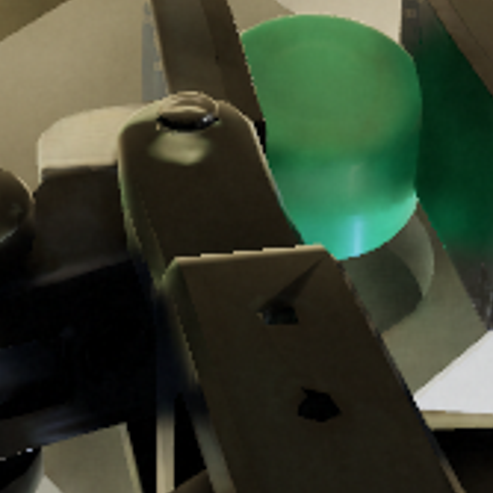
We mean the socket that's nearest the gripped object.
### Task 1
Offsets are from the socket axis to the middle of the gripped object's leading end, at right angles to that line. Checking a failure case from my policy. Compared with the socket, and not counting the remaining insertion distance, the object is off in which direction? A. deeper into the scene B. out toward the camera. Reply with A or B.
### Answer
A
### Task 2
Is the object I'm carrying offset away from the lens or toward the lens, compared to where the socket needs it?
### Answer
It's offset away from the lens.
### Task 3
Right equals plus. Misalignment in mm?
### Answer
-1.9 mm
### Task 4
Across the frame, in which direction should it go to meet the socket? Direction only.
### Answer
right
